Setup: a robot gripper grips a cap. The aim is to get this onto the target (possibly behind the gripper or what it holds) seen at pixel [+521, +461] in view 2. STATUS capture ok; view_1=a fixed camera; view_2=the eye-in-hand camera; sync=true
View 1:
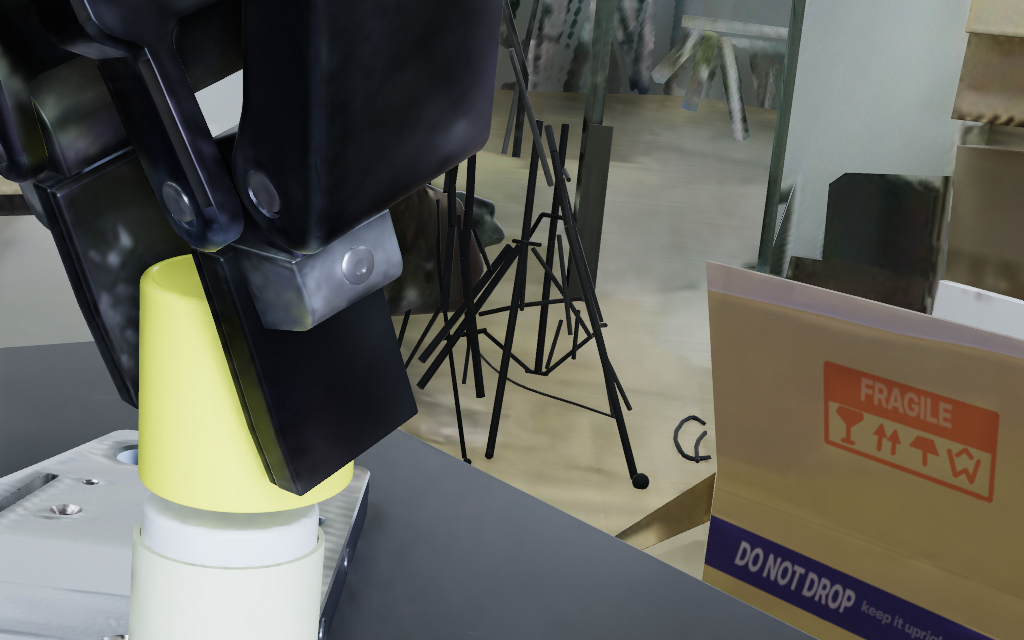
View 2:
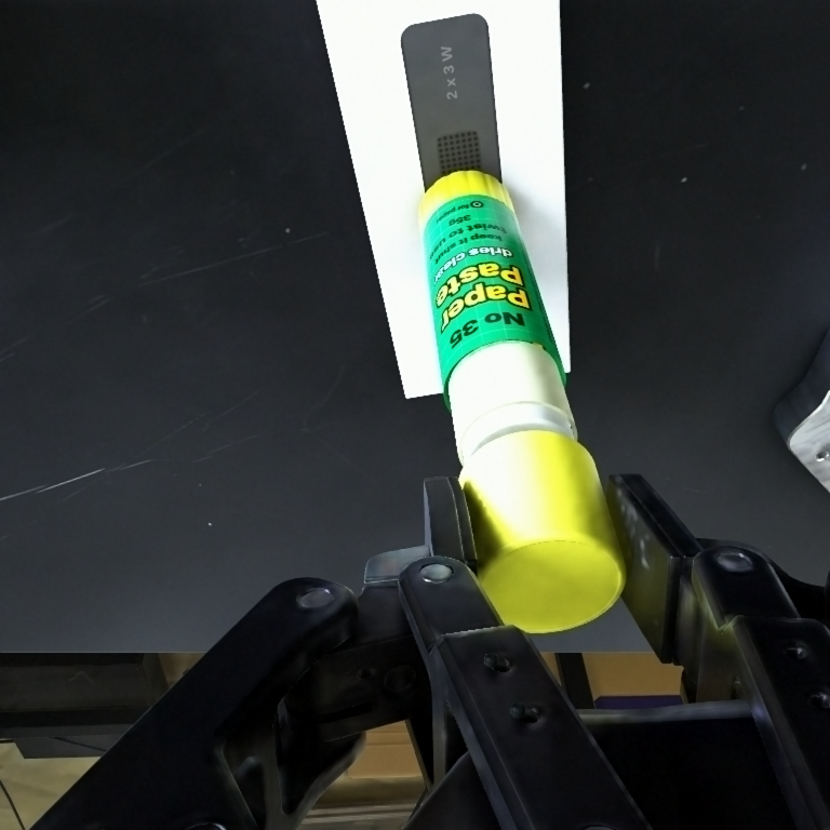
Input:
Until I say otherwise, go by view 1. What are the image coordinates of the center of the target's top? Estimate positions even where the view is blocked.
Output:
(232, 500)
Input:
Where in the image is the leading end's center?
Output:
(246, 470)
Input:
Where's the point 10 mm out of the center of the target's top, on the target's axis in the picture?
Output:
(236, 433)
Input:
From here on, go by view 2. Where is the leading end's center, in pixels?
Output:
(526, 482)
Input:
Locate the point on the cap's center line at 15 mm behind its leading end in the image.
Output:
(537, 533)
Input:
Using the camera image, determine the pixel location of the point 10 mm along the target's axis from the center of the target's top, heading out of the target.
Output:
(529, 495)
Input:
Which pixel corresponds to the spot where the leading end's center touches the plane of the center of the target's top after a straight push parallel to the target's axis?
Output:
(524, 470)
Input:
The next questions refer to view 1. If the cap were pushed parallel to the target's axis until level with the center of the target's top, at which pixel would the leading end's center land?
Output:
(245, 495)
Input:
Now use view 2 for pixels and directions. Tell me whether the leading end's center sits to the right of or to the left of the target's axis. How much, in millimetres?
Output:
0.2 mm right
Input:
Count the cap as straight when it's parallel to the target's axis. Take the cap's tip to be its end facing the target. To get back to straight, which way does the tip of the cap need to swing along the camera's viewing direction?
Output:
Toward the camera
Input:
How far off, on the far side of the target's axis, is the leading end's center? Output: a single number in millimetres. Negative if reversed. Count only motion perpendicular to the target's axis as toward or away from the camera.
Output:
3.0
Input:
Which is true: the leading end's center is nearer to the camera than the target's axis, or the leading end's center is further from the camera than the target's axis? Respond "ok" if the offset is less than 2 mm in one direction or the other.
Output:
further
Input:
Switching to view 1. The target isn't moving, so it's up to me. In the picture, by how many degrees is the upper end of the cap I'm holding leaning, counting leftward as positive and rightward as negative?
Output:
2°
